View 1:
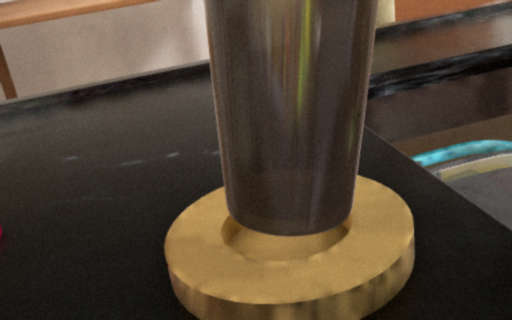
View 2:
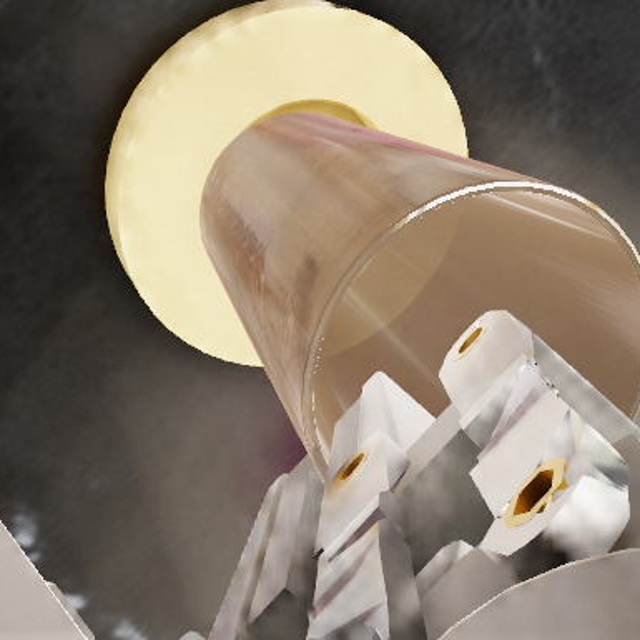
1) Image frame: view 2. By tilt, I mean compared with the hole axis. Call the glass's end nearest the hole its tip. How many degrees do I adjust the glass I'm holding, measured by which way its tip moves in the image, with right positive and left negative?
-5°

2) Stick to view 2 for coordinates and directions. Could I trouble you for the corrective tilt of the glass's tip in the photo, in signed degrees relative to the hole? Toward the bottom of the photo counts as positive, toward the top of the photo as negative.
-5°

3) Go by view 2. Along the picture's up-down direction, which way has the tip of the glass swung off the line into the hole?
Downward

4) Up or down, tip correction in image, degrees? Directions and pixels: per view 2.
Up 5°

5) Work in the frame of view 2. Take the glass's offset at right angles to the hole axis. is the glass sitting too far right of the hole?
no

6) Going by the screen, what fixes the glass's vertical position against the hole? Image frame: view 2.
Bring it higher

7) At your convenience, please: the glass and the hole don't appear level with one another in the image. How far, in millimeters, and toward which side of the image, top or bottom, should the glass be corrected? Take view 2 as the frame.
Toward the top, 0.7 mm

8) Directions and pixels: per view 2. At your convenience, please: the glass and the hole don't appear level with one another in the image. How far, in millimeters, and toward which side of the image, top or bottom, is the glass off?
Toward the bottom, 0.7 mm
